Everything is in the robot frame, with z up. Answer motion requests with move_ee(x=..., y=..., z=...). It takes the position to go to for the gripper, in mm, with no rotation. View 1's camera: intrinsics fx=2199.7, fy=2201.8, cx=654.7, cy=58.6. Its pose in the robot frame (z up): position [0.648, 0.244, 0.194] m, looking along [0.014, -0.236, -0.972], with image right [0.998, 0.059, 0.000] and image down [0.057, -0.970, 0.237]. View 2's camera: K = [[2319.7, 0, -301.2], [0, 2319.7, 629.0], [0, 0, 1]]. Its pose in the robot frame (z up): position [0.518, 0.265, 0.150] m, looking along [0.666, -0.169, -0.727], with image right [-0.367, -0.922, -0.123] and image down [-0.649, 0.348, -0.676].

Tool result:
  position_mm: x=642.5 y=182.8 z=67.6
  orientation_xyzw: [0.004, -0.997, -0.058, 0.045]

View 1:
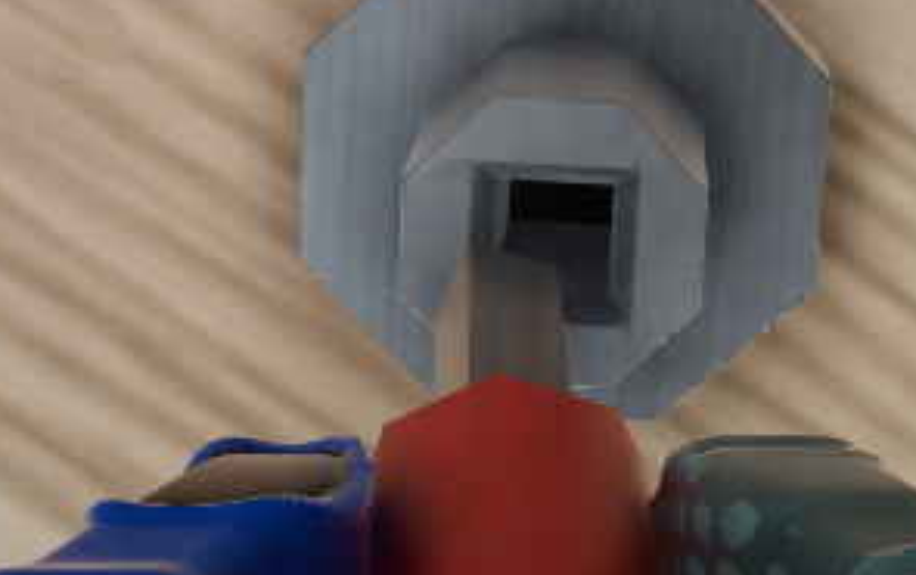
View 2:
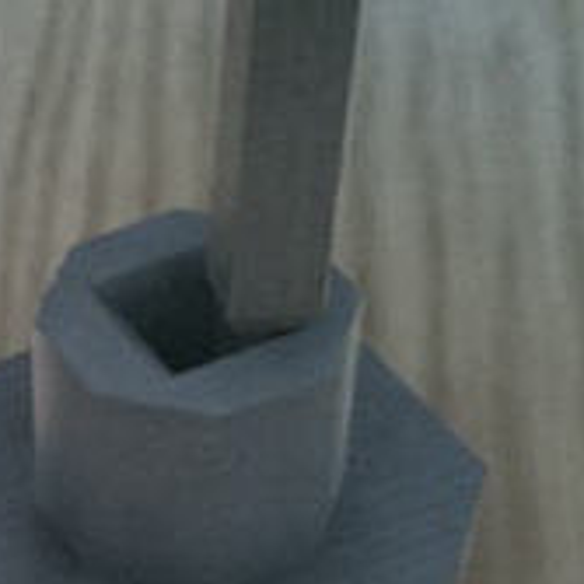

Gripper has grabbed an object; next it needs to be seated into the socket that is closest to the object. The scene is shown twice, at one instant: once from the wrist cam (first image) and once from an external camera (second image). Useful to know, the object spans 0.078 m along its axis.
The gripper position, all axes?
x=642.5 y=182.8 z=67.6
